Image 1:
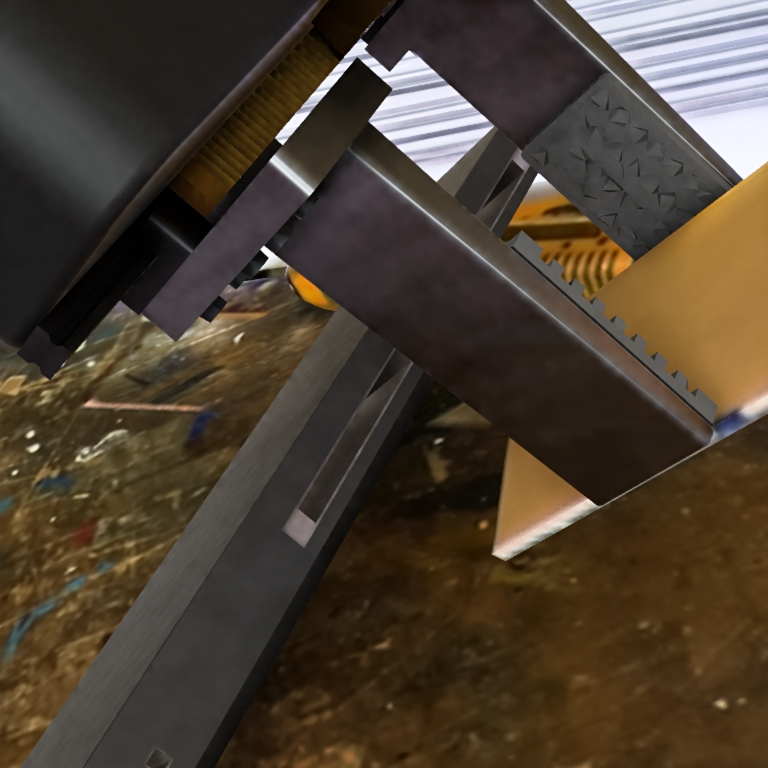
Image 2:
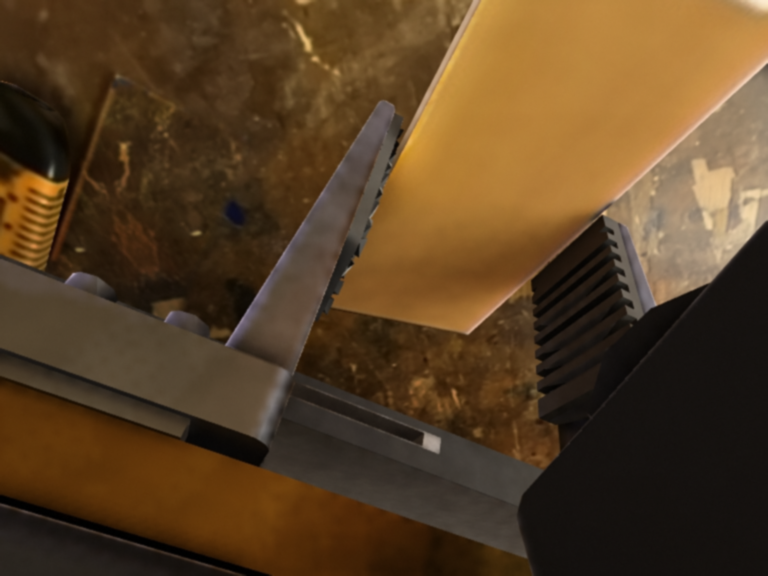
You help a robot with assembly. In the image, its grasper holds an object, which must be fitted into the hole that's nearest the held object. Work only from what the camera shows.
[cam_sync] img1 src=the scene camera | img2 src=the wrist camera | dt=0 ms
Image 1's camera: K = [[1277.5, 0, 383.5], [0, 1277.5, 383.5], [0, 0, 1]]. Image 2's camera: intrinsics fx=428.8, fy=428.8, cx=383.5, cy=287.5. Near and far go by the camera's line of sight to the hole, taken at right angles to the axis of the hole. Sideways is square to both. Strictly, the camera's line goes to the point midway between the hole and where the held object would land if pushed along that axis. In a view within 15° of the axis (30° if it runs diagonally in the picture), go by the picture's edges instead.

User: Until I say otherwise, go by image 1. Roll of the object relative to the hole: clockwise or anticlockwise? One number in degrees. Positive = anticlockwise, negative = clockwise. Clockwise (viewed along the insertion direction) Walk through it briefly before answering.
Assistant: Across its leading end, its midline runs from (505, 446) to (518, 453)
Matched to the hole, that would run from (505, 444) to (517, 454)
So it's rolled about 15° anticlockwise
=> 15

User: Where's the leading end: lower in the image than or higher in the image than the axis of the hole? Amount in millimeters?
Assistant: 19.9 mm lower

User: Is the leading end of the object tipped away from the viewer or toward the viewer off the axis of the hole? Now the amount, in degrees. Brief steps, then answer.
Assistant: If it were straight, the object would be seen about 48° from end-on
It's seen about 47° from end-on
Its rear end leans 48 - 47 = 1° toward the viewer, so its leading end points away from the viewer
=> 1° away

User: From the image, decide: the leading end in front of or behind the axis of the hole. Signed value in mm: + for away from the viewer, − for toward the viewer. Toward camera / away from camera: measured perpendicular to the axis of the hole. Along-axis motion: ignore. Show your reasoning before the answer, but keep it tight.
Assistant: Image 1: leading end at (511, 449), hole at (358, 430)
Image 2: leading end at (398, 318), hole at (352, 411)
Let g be the gap along the axis, d the offset away from image 1's camera, and s the offset downward in image 1
s ≈ 19.9 mm
In image 1 it looks 20.0 mm out along the axis: 0.68 g + 0.73 d - 0.04 s = 20.0
In image 2 it looks -8.3 mm across the axis (right is positive): -0.99 d - 0.1 s = -8.3
Solving: g = 23.7 mm, d = 6.4 mm
=> 6.4

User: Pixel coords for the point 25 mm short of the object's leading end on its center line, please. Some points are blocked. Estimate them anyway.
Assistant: (601, 389)

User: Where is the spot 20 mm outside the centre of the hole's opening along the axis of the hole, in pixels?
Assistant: (417, 384)

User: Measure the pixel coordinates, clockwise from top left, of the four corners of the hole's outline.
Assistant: (396, 348), (411, 361), (315, 523), (298, 508)

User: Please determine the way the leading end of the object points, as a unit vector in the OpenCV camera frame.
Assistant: [-0.54, 0.44, 0.71]

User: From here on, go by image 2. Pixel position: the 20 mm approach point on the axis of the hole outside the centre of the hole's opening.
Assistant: (377, 384)

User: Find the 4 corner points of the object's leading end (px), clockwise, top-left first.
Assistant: (321, 298), (465, 327), (467, 335), (321, 307)

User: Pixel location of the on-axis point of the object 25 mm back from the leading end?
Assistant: (439, 266)

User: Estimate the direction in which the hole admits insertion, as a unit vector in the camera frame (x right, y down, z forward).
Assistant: [-0.39, 0.58, 0.72]

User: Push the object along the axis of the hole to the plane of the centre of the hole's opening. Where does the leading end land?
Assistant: (369, 355)

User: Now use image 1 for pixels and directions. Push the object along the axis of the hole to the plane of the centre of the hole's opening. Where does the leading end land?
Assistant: (436, 499)
